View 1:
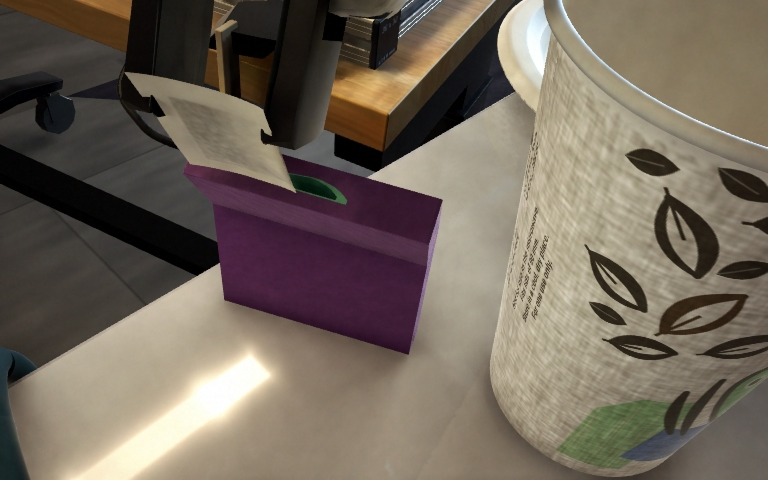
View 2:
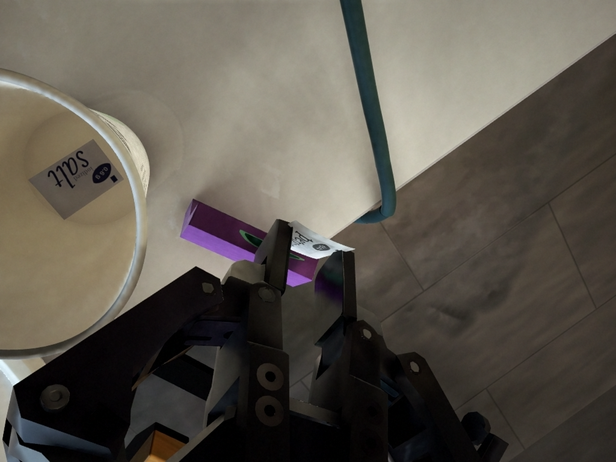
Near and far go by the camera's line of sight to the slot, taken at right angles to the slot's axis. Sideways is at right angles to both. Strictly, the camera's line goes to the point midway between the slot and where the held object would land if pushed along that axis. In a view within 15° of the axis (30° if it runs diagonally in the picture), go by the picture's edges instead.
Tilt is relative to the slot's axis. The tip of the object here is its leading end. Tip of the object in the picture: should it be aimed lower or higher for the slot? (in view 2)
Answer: lower
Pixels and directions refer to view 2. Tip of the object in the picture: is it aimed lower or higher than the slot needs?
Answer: higher
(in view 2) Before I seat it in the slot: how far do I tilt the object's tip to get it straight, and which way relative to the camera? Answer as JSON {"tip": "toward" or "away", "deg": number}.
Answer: {"tip": "toward", "deg": 4}
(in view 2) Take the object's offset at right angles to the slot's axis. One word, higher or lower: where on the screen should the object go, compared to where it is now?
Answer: higher
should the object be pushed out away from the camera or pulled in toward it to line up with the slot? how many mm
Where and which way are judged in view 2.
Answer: pulled in toward the camera, 7.5 mm
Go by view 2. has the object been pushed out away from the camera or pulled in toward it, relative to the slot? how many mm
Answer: pushed out away from the camera, 7.5 mm
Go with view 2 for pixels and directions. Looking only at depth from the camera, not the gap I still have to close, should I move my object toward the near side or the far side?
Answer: Toward the near side.
